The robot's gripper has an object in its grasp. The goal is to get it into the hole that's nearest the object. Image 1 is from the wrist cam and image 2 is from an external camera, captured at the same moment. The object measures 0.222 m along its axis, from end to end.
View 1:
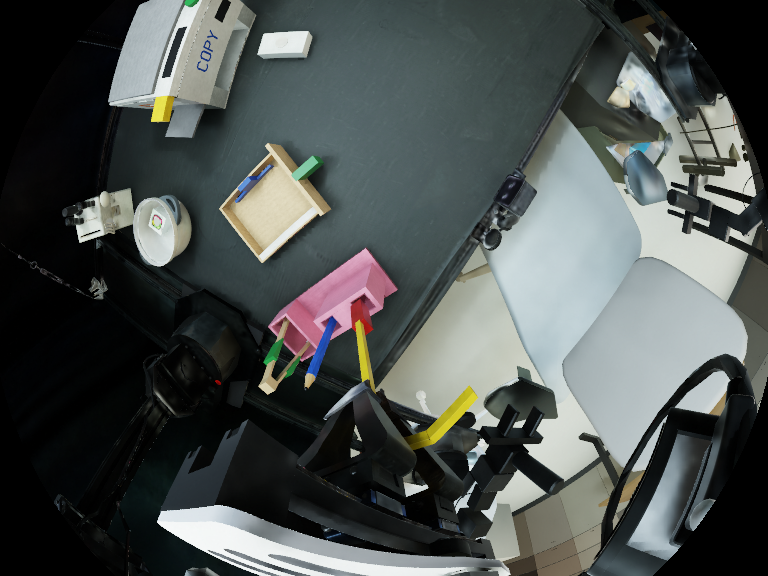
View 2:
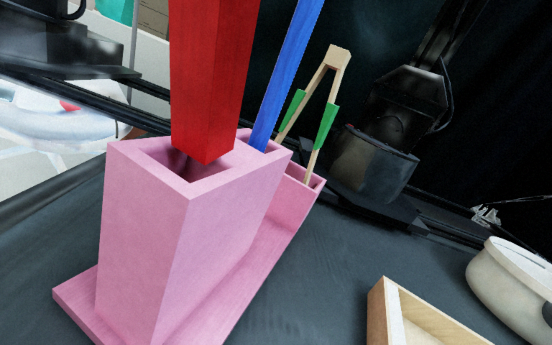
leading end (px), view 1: (359, 307)
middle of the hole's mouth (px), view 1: (362, 305)
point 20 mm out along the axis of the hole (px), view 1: (360, 313)
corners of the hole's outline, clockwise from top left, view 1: (349, 302), (364, 293), (375, 307), (361, 316)
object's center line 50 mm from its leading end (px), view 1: (362, 324)
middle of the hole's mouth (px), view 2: (190, 158)
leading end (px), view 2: (203, 147)
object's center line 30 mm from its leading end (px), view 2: (211, 56)
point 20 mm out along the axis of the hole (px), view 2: (204, 103)
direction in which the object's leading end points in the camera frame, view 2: [-0.27, 0.76, 0.59]
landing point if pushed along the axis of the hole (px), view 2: (200, 158)
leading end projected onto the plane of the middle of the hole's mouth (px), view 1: (359, 305)
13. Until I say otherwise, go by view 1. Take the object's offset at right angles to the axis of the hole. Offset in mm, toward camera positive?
-1.4 mm
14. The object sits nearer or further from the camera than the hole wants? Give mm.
Further, 1.4 mm.
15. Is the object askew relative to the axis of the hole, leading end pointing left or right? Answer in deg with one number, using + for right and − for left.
-8
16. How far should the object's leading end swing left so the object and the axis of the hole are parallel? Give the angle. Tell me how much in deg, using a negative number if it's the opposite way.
-8
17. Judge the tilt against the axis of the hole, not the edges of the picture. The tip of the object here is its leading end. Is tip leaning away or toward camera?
away
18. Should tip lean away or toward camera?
toward
